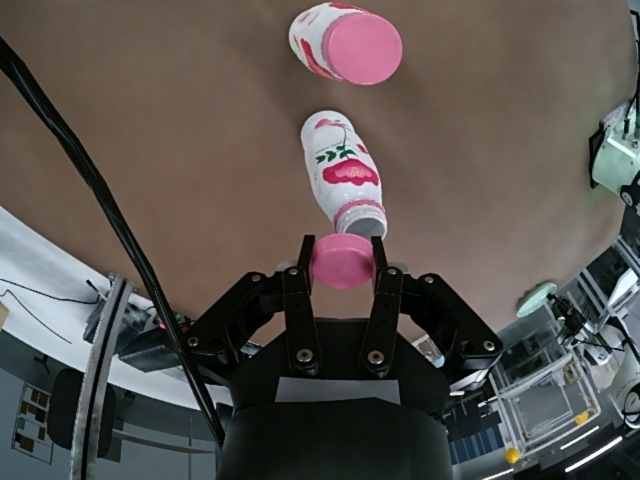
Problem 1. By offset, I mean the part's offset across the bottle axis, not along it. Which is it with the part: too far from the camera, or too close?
Too close to the camera, 12.8 mm.

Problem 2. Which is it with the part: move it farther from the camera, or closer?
Move it farther from the camera, 12.8 mm.

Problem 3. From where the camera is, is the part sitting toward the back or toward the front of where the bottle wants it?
front

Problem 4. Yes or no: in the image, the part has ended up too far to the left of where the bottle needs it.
Yes

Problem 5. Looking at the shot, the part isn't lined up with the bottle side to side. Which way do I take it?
Right

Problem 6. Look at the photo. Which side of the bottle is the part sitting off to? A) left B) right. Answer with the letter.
A

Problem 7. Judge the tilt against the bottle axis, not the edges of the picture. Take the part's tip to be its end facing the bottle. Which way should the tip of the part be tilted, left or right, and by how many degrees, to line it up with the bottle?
Left, 10.5 degrees
